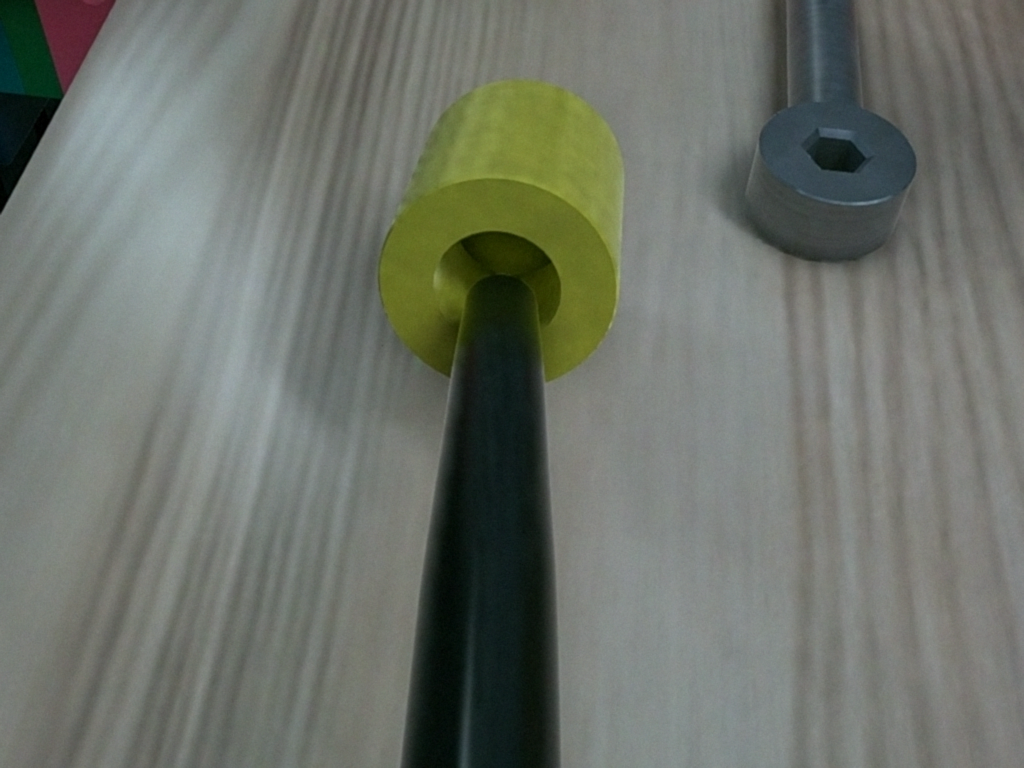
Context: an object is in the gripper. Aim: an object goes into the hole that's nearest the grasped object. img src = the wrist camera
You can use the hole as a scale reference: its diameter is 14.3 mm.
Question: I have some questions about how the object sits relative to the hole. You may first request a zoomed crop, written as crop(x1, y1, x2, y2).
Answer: crop(380, 140, 690, 450)
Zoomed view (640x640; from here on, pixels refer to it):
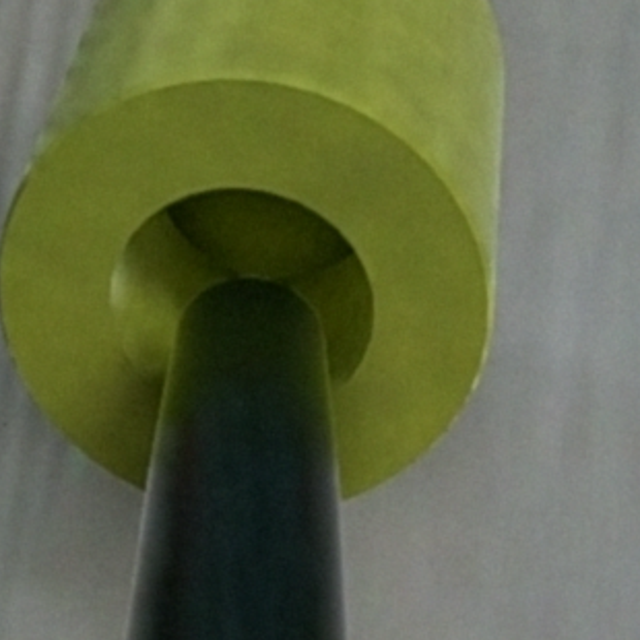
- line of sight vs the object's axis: 32°

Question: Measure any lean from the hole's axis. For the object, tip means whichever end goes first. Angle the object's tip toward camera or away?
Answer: away

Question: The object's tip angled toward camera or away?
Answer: toward
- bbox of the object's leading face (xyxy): [179, 261, 321, 381]

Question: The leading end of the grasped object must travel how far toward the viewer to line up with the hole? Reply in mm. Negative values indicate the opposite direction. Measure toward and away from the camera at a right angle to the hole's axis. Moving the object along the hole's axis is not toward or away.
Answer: +0.5

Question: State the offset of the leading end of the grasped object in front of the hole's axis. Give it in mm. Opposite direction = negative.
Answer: -0.5
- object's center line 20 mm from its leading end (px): (240, 547)

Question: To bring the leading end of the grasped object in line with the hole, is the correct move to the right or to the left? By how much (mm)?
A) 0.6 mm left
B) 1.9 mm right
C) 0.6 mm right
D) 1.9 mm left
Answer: A

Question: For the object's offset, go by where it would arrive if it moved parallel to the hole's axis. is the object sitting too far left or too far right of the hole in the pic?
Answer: too far right

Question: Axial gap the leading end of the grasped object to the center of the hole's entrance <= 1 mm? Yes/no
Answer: yes
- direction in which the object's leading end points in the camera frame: [0.02, -0.59, 0.81]
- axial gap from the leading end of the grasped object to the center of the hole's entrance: 0.4 mm
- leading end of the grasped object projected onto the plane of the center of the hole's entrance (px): (251, 318)
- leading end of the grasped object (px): (250, 322)
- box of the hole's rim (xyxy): [110, 188, 373, 421]
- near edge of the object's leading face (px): (264, 261)
